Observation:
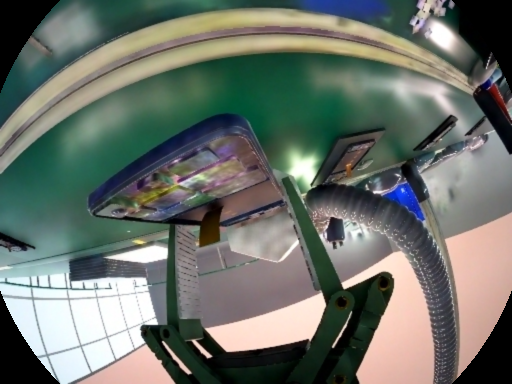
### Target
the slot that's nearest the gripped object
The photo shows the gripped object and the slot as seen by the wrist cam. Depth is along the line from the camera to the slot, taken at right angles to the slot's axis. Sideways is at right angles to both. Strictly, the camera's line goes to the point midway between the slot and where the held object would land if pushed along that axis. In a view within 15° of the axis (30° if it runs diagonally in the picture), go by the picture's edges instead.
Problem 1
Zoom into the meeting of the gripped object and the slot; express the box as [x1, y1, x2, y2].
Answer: [80, 30, 350, 300]
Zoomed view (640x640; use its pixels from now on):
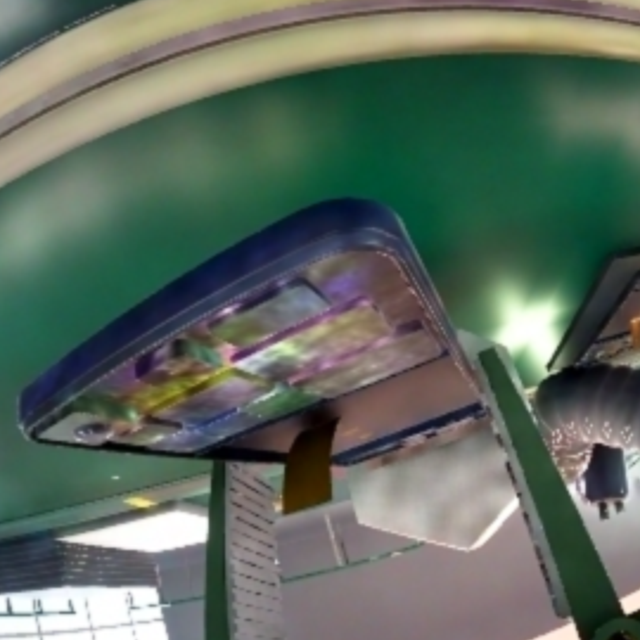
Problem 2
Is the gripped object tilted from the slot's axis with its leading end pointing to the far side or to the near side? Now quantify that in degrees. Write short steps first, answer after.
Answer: Leading end at (415, 435)
50 mm back along its center line: (384, 425)
If it were straight, that would be at (371, 414)
The difference has a component of 16.3 px to the near side
At about 2.42 px/mm, that's 16.3 / 2.42 = 6.7 mm
Its tail end leans asin(6.7 / 50) = 8° that way, so its leading end points to the far side
Answer: 8° to the far side
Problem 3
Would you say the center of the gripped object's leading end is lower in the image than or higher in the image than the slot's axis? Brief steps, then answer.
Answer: Leading end at (415, 435), slot at (431, 437)
Gap along the axis ≈ 21.9 mm
Pushed straight in, it lands at (429, 442)
Its miss has a component of 5.6 px toward the bottom of the picture
Scale that way ≈ 1.92 px/mm
Offset = 5.6 / 1.92 = 2.9 mm
Answer: Lower
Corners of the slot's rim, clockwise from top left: (362, 452), (499, 399), (506, 419), (367, 472)
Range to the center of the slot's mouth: 23.4 cm
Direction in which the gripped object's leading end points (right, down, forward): [0.22, 0.18, 0.96]
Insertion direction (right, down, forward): [0.32, 0.26, 0.91]
